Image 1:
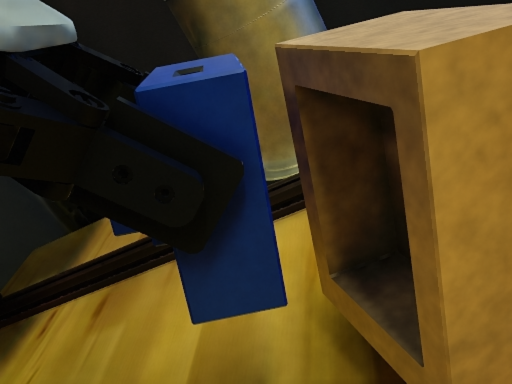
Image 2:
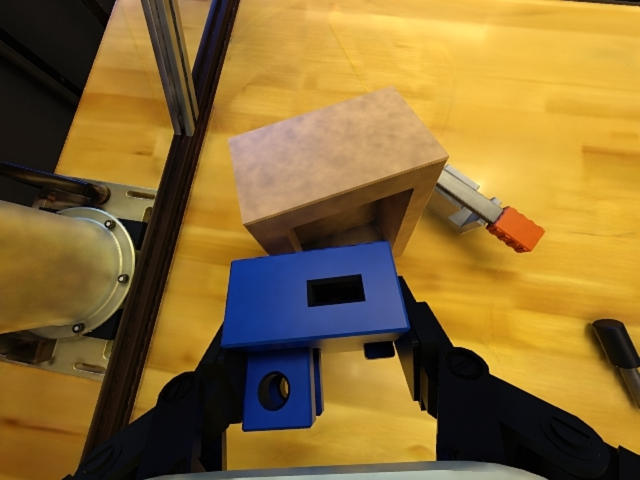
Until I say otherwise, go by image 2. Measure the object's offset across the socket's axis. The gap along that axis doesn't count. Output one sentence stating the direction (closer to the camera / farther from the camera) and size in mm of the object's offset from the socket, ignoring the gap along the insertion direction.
The object is 19 mm closer to the camera.
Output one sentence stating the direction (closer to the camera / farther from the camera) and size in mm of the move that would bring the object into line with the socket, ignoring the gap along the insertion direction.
Move it 19 mm farther from the camera.
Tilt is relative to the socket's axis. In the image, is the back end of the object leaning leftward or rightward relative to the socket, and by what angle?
Leftward, 13°
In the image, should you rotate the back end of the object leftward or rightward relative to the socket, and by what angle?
Rightward, 13°
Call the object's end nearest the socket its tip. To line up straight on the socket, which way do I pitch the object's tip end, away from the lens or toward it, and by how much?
Toward the lens, 3°
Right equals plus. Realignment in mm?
23 mm
